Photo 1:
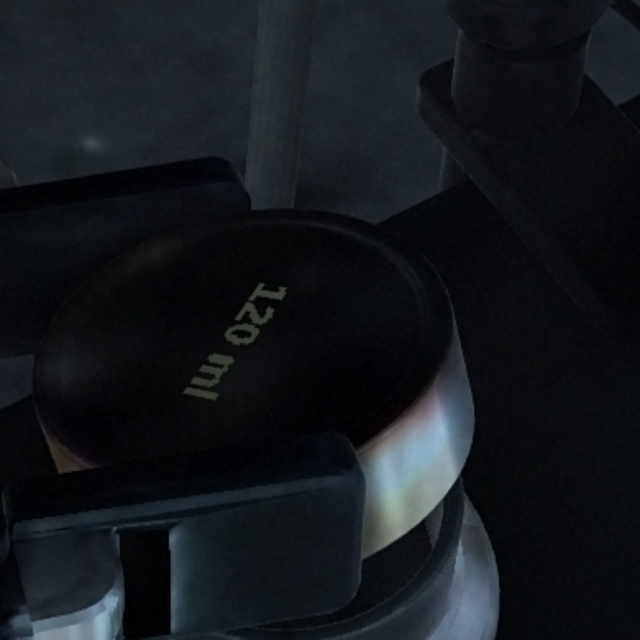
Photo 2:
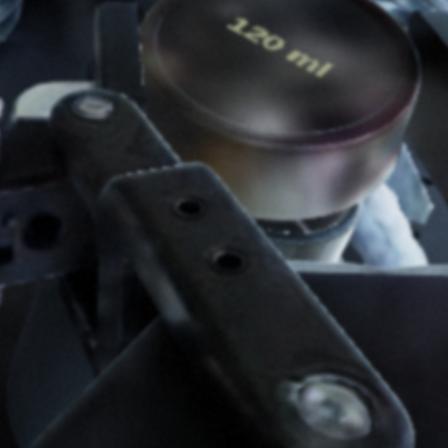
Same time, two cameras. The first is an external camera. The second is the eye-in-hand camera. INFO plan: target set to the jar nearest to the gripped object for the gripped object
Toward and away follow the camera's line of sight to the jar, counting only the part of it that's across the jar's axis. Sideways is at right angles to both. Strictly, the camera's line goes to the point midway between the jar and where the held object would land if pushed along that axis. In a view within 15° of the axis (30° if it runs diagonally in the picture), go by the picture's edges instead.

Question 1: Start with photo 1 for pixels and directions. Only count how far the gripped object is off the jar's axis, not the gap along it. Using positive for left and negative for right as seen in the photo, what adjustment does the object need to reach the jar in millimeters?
-1 mm
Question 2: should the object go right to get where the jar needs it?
yes
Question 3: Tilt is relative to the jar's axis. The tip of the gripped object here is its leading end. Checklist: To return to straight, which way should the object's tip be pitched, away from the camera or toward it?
The tip should be pitched 10° away from the camera.
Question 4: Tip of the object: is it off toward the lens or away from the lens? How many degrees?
Toward the lens, 10°
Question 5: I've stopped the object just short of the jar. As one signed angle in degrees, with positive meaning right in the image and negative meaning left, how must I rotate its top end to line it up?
15°
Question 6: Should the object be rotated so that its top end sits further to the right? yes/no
yes
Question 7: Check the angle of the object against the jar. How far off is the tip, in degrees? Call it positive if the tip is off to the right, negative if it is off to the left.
+15°
